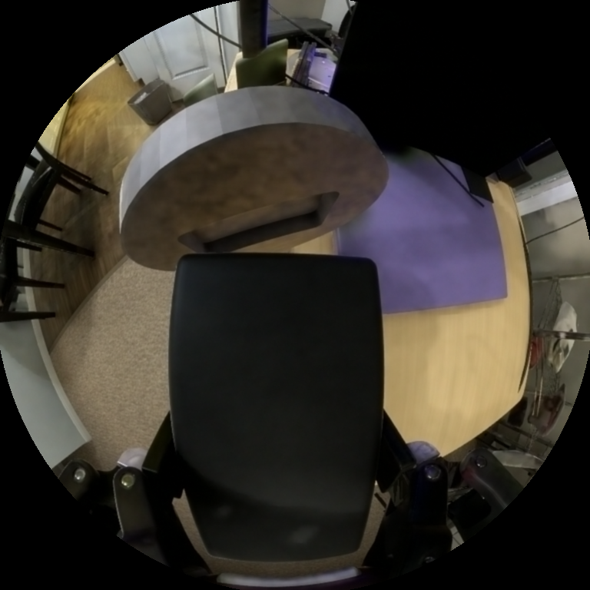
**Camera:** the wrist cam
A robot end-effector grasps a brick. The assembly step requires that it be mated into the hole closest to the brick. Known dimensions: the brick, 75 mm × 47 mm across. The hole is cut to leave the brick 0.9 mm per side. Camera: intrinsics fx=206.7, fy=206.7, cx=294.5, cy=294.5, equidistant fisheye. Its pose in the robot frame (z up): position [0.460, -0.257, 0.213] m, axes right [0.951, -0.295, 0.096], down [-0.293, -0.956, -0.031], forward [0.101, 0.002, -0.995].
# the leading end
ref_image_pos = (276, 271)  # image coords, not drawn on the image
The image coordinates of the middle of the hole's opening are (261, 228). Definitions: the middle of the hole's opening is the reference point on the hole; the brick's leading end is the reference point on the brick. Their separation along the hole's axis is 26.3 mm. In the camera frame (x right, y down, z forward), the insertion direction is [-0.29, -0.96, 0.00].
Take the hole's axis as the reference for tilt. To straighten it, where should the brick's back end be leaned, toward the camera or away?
It should be leaned away from the camera.
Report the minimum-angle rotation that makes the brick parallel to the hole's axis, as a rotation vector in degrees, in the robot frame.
[12, 0, 18]
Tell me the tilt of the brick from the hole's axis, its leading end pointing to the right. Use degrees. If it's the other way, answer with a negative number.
+17
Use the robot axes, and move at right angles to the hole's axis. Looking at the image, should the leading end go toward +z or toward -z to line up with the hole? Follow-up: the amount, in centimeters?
-z, 1.30 cm
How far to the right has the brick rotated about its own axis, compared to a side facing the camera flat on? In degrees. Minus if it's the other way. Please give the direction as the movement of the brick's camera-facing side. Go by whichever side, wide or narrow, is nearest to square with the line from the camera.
0
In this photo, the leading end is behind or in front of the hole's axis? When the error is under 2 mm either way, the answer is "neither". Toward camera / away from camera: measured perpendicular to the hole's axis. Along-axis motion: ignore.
in front
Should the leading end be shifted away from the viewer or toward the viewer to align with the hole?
away
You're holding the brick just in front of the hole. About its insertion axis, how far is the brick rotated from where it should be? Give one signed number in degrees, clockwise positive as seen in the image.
+2°
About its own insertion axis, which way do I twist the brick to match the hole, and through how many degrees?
Counterclockwise, through 2 degrees.
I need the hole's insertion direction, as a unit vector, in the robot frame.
[0.00, 1.00, 0.00]
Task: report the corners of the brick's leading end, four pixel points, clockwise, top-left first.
(179, 250), (375, 255), (340, 286), (212, 284)
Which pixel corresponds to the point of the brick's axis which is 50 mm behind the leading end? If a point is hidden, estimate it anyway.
(276, 388)
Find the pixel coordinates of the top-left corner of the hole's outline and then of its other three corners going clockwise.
(173, 238), (342, 190), (320, 226), (207, 259)
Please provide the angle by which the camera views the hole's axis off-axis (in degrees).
70 deg
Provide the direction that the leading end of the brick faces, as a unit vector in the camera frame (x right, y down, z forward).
[-0.01, -0.97, 0.23]
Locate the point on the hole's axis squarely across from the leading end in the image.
(275, 275)
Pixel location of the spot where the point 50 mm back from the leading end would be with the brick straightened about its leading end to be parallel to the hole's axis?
(309, 376)
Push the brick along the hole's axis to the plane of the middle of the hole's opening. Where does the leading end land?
(261, 218)
